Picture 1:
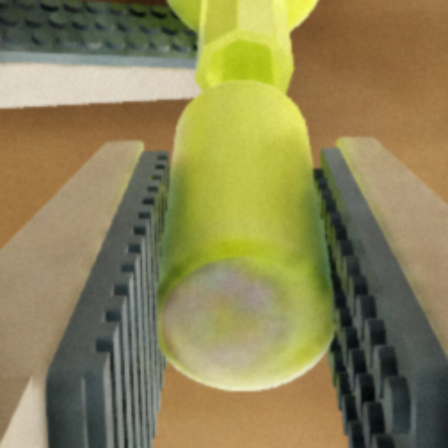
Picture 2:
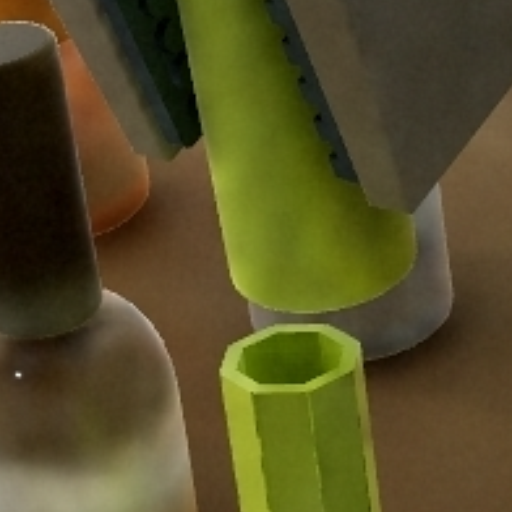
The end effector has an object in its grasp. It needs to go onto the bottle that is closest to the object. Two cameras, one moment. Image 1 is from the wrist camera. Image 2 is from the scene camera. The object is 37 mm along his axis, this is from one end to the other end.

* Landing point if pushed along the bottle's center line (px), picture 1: [241, 113]
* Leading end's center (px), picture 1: [241, 137]
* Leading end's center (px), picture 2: [324, 268]
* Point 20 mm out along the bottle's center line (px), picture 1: [246, 153]
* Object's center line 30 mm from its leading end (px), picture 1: [243, 280]
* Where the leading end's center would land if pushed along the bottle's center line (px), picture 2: [332, 329]
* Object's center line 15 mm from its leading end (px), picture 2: [300, 119]
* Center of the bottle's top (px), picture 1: [244, 73]
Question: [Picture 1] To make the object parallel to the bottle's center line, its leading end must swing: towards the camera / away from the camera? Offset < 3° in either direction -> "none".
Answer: none
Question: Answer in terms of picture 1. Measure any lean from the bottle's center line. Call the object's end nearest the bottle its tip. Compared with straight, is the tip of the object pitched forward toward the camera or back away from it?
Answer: The tip is pitched back away from the camera.
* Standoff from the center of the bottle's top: 6.4 mm
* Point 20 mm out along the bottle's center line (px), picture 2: [259, 157]
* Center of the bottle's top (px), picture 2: [289, 357]
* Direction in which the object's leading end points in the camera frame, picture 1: [-0.03, -0.46, 0.89]
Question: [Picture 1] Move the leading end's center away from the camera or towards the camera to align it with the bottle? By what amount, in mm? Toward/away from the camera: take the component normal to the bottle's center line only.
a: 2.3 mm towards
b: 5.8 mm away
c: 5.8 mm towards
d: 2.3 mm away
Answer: c
